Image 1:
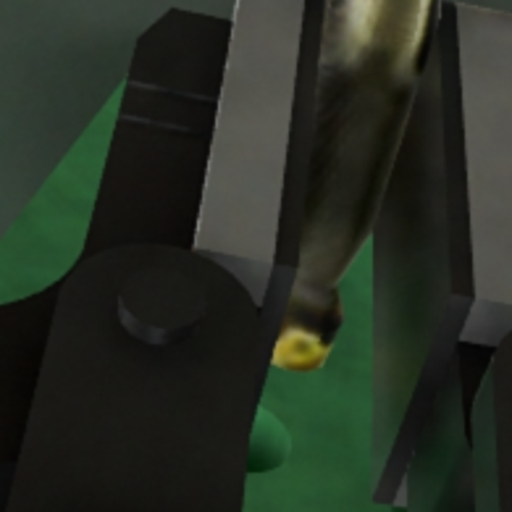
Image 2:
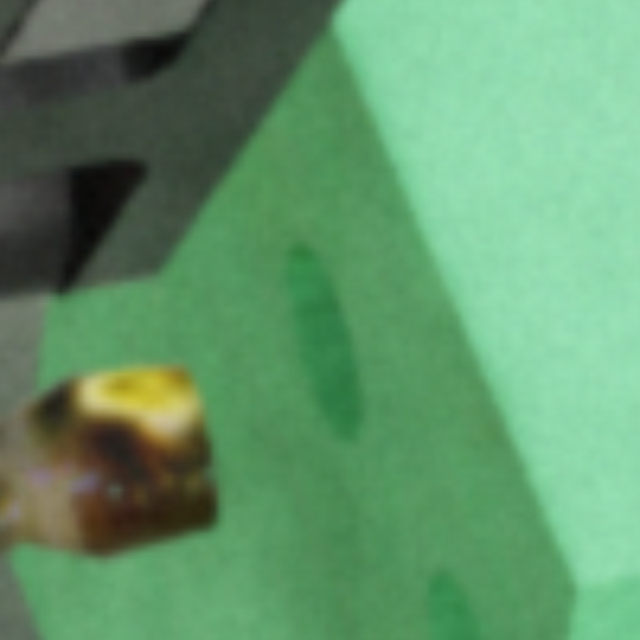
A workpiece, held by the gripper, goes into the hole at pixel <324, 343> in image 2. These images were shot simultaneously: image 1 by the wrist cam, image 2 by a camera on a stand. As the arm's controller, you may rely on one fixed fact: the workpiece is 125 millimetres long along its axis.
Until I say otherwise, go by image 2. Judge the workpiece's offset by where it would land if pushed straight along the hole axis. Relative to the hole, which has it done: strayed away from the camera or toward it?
away
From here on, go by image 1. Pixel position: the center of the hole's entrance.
(235, 433)
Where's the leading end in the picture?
(282, 347)
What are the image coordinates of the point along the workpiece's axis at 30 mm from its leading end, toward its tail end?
(351, 103)
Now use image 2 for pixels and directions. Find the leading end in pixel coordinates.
(209, 443)
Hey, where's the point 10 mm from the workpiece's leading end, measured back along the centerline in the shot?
(20, 480)
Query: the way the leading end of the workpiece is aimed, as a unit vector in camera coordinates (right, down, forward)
[0.93, -0.17, 0.32]
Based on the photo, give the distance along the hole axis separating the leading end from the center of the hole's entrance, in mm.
4.9 mm
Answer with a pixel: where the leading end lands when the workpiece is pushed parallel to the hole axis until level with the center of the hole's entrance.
(301, 422)
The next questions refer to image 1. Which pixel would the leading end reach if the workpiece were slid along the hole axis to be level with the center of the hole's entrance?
(272, 382)
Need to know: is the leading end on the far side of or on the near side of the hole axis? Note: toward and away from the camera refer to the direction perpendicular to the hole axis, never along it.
Far side
